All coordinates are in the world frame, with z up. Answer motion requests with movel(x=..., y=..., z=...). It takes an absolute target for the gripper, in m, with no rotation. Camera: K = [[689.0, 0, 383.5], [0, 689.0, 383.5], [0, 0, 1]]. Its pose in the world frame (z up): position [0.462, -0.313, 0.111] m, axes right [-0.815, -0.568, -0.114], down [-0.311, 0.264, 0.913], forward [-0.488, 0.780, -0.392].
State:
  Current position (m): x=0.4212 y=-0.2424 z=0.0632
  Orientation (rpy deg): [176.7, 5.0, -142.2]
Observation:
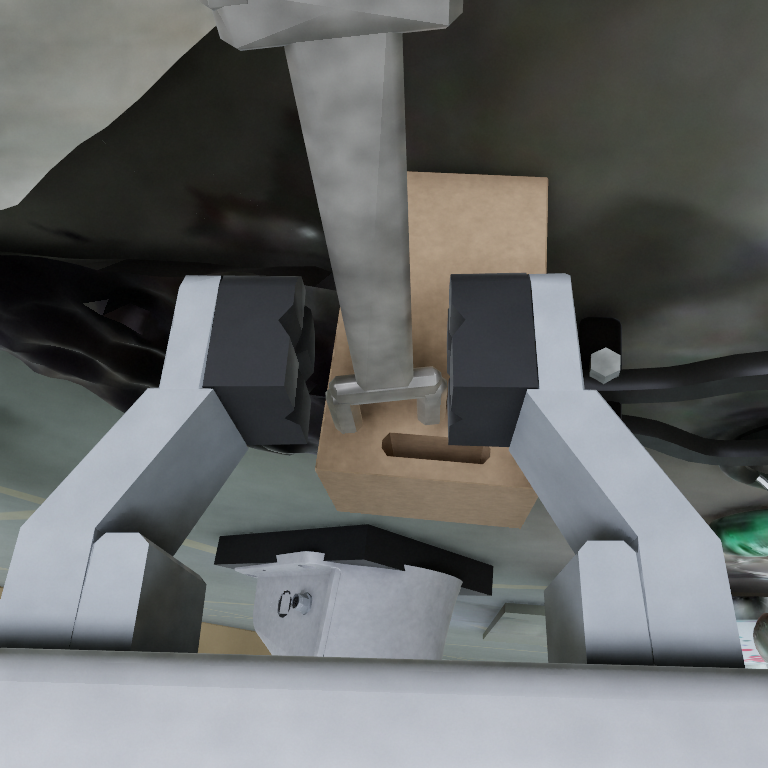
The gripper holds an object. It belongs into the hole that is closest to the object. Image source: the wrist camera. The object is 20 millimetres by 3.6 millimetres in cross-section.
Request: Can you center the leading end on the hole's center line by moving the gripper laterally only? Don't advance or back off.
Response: movel(x=0.4146, y=-0.2477, z=0.0637)
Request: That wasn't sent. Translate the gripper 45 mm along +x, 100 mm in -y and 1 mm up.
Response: movel(x=0.4662, y=-0.3424, z=0.0642)
